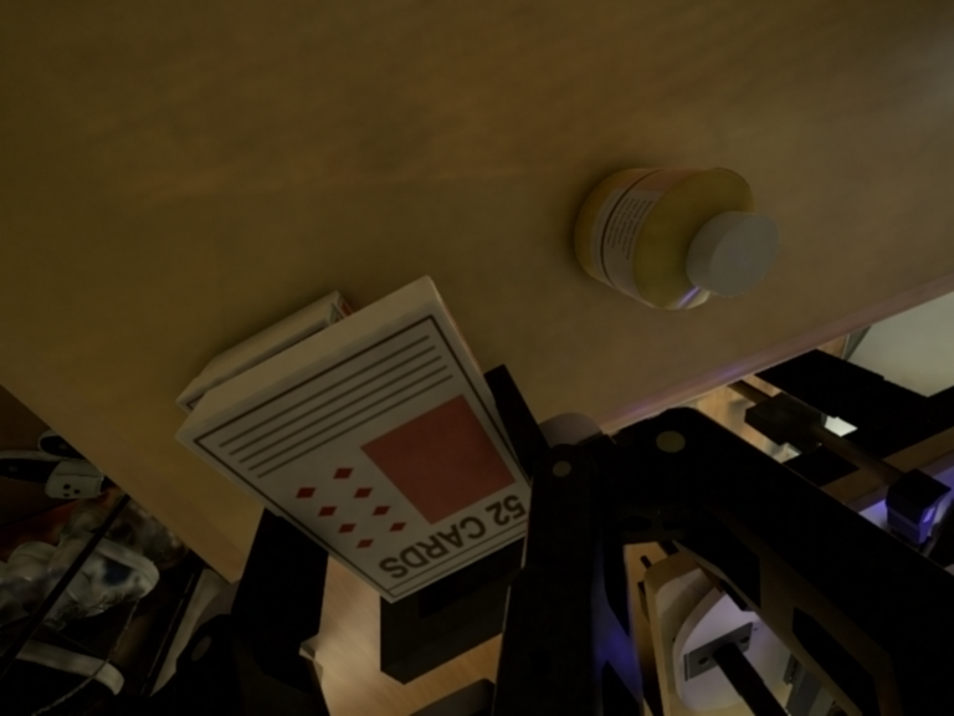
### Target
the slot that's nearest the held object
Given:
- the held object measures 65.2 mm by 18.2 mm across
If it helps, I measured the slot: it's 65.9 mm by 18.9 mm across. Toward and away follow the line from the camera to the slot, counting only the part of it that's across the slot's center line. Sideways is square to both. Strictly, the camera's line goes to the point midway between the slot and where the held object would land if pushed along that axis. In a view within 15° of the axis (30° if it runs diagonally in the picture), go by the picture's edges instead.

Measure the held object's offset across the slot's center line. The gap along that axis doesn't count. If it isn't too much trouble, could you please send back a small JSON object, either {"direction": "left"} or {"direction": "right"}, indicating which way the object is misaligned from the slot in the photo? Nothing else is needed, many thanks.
{"direction": "right"}
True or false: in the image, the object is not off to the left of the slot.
True
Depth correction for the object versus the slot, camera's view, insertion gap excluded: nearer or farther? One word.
farther
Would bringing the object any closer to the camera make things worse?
Yes
